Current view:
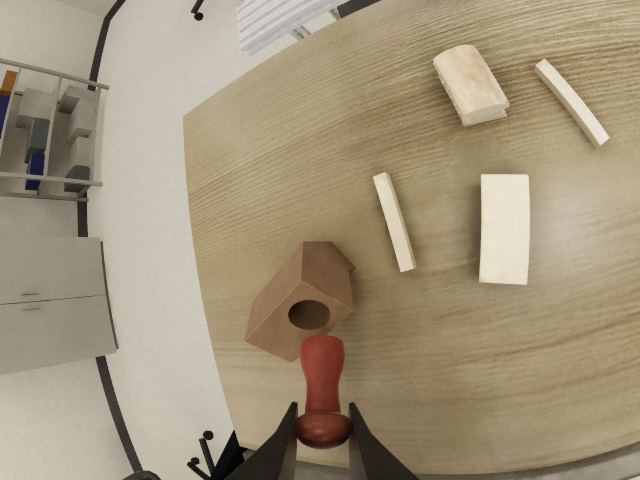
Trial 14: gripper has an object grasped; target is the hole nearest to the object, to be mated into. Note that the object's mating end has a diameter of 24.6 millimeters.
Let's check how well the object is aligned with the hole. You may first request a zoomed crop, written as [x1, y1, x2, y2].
[200, 240, 430, 470]
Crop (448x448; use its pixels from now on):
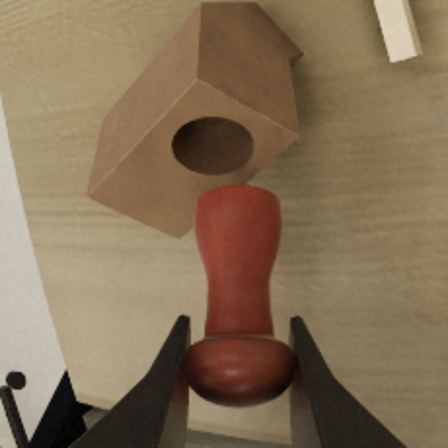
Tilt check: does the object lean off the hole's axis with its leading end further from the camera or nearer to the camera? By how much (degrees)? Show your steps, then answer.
If it were straight, the object would be seen about 50° from end-on
It's seen about 64° from end-on
Its back end leans 64 - 50 = 14° further from the camera, so its leading end points nearer to the camera
Answer: 14° nearer
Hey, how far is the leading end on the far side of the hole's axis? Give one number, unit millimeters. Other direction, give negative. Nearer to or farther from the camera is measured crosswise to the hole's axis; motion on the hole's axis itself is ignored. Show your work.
Leading end at (238, 203), hole at (213, 147)
Gap along the axis ≈ 22.2 mm
Pushed straight in, it lands at (236, 148)
Its miss has a component of 0.9 px further from the camera
Scale that way ≈ 2.29 px/mm
Offset = 0.9 / 2.29 = 0.4 mm
Answer: 0.4
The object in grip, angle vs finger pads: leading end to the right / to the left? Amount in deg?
1° left
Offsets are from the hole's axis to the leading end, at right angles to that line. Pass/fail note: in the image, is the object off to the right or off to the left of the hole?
Off to the right
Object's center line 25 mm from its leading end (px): (238, 286)
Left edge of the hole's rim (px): (171, 147)
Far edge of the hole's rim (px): (213, 175)
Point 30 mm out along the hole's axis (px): (211, 224)
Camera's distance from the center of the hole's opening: 18.7 cm
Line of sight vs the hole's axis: 45°
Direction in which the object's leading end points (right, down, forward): [0.00, -0.70, 0.71]
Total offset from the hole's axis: 7.2 mm
